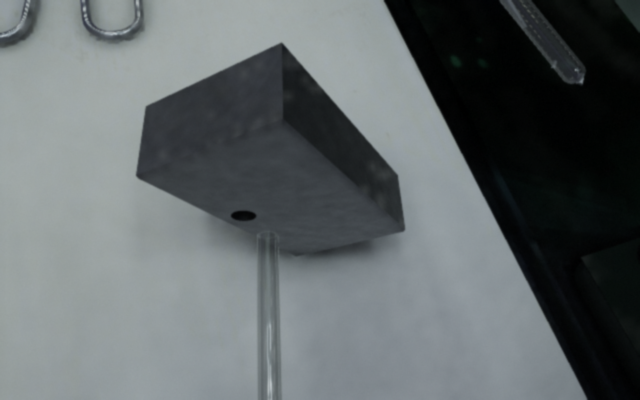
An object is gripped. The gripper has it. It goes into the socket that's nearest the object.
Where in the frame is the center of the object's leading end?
(267, 234)
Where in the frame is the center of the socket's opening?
(243, 215)
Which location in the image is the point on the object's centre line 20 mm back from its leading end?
(268, 298)
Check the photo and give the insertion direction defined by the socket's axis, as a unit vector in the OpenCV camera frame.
[-0.05, -0.90, 0.43]
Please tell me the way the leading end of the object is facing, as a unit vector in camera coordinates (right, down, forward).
[-0.06, -0.90, 0.43]
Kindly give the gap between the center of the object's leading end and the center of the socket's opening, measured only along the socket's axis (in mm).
7.8
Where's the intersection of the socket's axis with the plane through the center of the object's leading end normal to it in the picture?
(243, 238)
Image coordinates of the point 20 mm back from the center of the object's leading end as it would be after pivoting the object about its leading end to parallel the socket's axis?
(267, 298)
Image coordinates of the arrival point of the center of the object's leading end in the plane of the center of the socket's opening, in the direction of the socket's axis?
(267, 212)
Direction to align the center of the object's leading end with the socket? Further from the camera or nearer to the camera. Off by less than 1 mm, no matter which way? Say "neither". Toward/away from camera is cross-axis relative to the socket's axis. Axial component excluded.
Further
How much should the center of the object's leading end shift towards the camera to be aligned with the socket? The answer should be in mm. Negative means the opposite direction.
-3.1
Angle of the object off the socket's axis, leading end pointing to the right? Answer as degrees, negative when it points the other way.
-1
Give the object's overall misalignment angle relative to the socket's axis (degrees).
1
